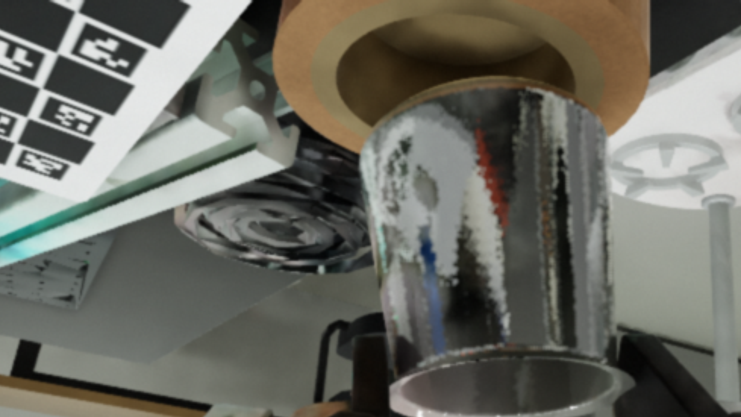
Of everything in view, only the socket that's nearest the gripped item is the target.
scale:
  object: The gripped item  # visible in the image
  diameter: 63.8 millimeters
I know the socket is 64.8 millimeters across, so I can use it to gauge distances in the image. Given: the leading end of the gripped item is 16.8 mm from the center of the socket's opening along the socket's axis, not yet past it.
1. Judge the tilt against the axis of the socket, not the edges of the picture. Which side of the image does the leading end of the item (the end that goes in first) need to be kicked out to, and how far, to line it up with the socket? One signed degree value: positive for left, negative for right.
-8°

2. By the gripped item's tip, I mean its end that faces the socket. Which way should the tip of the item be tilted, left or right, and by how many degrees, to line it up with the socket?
Right, 8 degrees

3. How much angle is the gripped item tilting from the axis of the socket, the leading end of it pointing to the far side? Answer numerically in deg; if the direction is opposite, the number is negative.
6

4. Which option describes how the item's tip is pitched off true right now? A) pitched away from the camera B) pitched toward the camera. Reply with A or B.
A

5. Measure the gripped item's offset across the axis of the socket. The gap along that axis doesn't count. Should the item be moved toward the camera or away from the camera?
away from the camera
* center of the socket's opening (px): (452, 92)
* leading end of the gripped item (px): (478, 145)
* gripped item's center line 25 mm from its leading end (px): (485, 228)
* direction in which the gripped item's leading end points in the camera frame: [0.01, -0.90, 0.43]
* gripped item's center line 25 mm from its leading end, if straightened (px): (471, 233)
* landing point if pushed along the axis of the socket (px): (483, 91)
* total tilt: 10°
